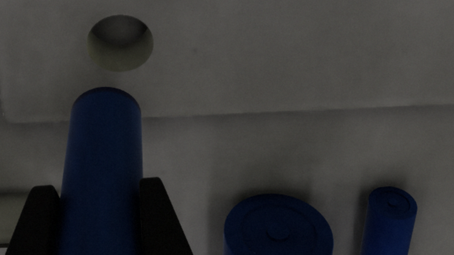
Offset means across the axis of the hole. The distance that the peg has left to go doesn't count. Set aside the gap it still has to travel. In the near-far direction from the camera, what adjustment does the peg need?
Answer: Move it nearer the camera.
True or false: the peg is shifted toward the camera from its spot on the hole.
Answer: False
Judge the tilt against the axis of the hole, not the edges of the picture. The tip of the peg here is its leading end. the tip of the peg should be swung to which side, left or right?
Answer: left
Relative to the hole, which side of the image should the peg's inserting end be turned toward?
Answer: Left
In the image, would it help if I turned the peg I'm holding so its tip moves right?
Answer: No
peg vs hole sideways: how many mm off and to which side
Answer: 3.8 mm, left
